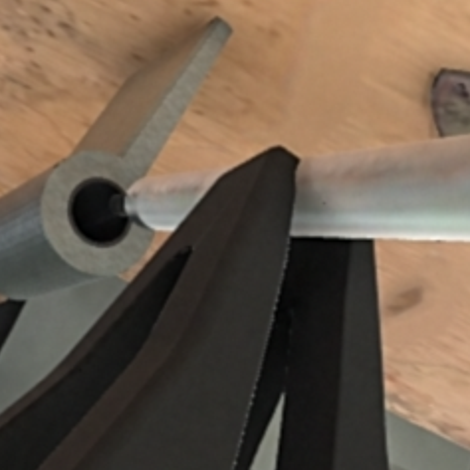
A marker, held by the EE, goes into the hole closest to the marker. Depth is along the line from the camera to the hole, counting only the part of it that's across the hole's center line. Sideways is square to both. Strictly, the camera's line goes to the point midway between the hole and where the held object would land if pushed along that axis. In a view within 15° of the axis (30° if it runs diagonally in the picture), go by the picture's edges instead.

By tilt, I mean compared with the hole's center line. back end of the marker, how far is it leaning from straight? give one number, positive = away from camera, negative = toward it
-12°

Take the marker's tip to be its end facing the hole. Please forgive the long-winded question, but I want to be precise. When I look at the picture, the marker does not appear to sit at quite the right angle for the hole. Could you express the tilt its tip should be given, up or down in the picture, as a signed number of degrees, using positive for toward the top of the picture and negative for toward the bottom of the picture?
-6°

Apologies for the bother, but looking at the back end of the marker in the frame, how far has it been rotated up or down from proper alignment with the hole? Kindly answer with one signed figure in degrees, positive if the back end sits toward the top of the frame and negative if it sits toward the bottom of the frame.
-6°

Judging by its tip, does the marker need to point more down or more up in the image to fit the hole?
down

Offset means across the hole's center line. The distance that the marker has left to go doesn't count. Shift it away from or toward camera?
Toward
